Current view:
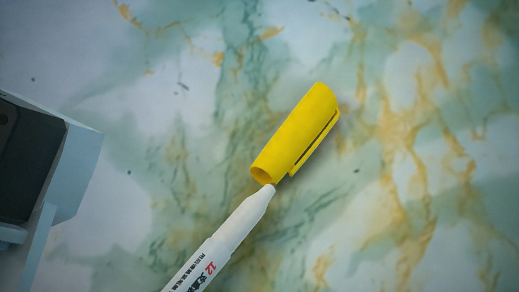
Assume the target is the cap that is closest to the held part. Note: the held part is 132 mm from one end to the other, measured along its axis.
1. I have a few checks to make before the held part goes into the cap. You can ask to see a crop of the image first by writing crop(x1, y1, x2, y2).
crop(220, 150, 330, 260)
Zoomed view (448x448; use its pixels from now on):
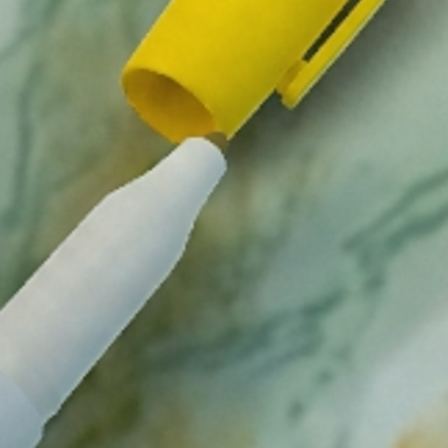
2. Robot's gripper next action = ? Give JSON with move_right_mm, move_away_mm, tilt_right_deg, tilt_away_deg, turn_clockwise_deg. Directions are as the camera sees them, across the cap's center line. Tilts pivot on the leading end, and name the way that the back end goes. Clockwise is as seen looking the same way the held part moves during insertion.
{"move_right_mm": -4.7, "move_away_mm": 6.9, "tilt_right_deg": 2, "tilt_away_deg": 3, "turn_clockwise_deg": 0}
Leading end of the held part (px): (223, 134)
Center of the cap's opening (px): (171, 109)
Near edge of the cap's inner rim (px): (187, 89)
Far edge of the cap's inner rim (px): (156, 129)
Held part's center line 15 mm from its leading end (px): (119, 254)
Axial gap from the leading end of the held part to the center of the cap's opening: 2 mm
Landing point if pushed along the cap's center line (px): (239, 115)
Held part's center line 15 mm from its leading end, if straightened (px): (122, 262)
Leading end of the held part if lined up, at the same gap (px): (156, 128)
